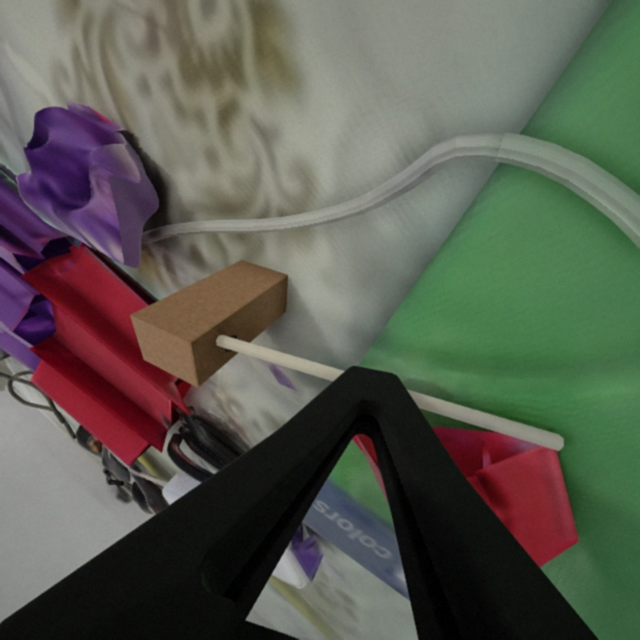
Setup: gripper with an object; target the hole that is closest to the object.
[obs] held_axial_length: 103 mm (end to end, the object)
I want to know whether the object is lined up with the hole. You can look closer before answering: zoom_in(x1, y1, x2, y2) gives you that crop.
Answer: zoom_in(170, 280, 310, 420)
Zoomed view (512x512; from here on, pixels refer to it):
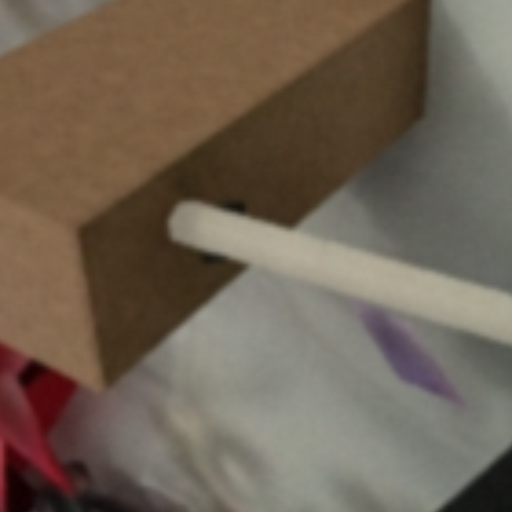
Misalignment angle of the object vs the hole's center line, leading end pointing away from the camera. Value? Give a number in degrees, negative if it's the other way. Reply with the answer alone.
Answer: -2
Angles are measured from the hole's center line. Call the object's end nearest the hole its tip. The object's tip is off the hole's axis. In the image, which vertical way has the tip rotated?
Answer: Down
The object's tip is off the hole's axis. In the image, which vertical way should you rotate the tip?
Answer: Up
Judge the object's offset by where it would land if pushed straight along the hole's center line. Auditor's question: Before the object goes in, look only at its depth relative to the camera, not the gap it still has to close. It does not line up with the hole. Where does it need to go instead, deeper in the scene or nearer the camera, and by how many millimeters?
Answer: Deeper in the scene, 9.2 mm
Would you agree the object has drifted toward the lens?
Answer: Yes
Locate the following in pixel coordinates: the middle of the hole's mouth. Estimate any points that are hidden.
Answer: (224, 232)
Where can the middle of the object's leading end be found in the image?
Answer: (179, 219)
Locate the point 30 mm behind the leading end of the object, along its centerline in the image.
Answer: (471, 307)
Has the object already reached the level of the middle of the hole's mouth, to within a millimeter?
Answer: Yes
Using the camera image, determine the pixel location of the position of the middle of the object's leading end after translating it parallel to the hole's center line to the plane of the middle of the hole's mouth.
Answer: (174, 217)
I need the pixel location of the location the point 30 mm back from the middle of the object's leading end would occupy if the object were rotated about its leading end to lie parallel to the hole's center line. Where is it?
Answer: (454, 340)
